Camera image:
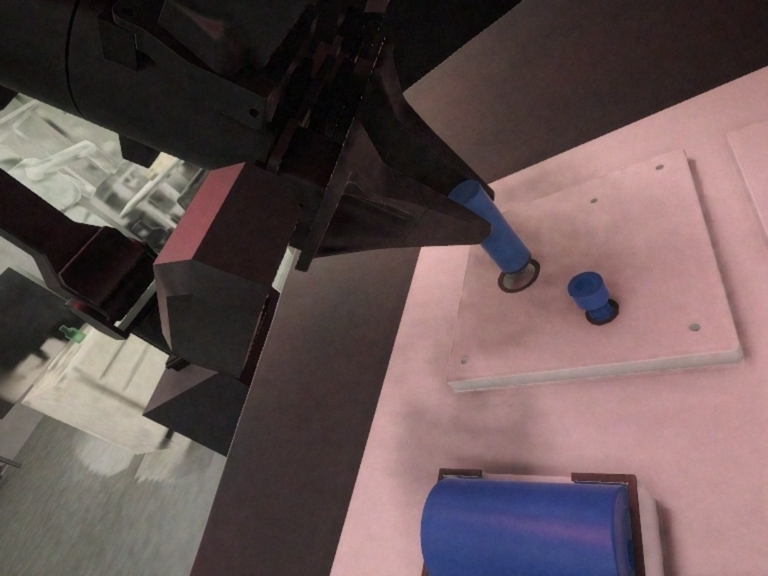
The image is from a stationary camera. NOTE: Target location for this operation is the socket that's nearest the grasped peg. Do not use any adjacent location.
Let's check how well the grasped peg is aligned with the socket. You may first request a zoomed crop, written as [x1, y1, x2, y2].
[400, 160, 590, 350]
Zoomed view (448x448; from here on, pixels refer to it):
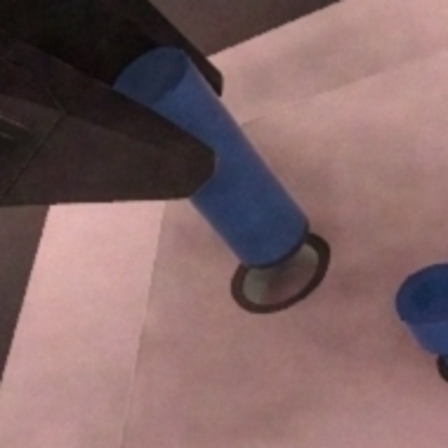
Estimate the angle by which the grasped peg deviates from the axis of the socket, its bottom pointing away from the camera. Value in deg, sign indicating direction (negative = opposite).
+4.1
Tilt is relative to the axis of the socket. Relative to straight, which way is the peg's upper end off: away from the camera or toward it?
Its upper end is off toward the camera.
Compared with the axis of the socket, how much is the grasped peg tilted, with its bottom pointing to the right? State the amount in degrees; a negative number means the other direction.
+1.9
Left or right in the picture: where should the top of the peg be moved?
Right
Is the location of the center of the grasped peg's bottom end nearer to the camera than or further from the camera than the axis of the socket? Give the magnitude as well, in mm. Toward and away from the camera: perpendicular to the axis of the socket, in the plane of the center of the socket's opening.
nearer, 1 mm
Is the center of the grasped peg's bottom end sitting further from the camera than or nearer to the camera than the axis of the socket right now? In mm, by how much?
nearer, 1 mm
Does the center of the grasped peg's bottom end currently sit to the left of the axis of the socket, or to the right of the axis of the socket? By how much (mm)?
right, 3 mm
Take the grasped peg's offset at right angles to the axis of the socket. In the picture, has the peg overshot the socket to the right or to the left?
It has overshot to the right.
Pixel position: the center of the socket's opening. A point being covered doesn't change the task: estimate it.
(278, 272)
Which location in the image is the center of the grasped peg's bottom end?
(273, 238)
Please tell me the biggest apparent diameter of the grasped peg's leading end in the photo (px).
81 px
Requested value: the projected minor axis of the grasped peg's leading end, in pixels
54 px
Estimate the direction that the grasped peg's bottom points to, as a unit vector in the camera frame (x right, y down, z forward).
[0.63, 0.54, 0.56]
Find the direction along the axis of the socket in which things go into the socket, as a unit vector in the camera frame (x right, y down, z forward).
[0.61, 0.60, 0.52]
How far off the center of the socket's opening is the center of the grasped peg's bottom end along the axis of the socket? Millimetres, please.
9 mm
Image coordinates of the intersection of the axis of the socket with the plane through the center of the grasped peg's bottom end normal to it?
(258, 245)
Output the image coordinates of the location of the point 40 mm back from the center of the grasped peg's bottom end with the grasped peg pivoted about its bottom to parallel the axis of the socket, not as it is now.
(175, 101)
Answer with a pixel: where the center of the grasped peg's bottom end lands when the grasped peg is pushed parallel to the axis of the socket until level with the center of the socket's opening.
(292, 266)
